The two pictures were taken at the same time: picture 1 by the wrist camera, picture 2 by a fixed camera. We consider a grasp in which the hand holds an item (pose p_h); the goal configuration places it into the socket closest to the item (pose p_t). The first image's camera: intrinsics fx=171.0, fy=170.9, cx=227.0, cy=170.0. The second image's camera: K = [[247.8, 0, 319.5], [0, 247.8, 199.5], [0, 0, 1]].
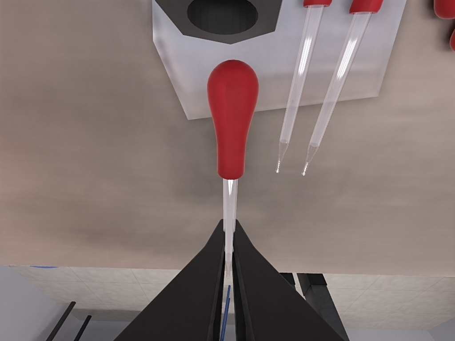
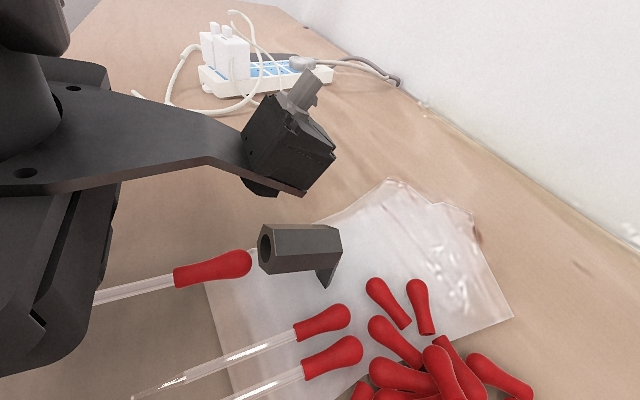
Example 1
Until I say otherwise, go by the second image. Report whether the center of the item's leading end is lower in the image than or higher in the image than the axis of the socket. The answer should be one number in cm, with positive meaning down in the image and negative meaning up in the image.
+0.58

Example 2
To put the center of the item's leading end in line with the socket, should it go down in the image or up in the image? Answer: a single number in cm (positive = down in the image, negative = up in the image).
-0.58

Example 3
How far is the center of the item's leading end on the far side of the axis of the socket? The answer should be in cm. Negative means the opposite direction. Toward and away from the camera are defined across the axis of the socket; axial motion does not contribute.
+0.33

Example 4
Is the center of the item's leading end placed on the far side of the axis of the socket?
yes

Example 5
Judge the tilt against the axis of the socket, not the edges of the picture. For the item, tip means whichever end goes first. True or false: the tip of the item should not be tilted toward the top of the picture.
True

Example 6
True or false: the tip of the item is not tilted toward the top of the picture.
False

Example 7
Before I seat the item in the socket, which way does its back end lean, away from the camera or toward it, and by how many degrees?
Away from the camera, by 14.0 degrees.

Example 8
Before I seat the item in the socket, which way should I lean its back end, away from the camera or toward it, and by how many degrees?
Toward the camera, by 14.0 degrees.
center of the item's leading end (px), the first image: (233, 59)
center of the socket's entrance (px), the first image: (222, 18)
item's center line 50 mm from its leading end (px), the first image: (229, 195)
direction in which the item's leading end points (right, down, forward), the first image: [0.01, -0.83, -0.55]
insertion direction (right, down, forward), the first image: [0.03, -0.96, -0.28]
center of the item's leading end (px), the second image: (252, 259)
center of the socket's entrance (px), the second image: (265, 248)
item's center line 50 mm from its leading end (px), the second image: (146, 285)
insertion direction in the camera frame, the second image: [0.83, 0.07, 0.56]
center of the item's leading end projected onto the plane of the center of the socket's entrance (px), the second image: (263, 259)
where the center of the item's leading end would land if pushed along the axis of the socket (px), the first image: (234, 31)

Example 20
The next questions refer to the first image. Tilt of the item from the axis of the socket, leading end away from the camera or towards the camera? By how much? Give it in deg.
towards, 17.2°

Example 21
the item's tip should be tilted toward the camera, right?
no
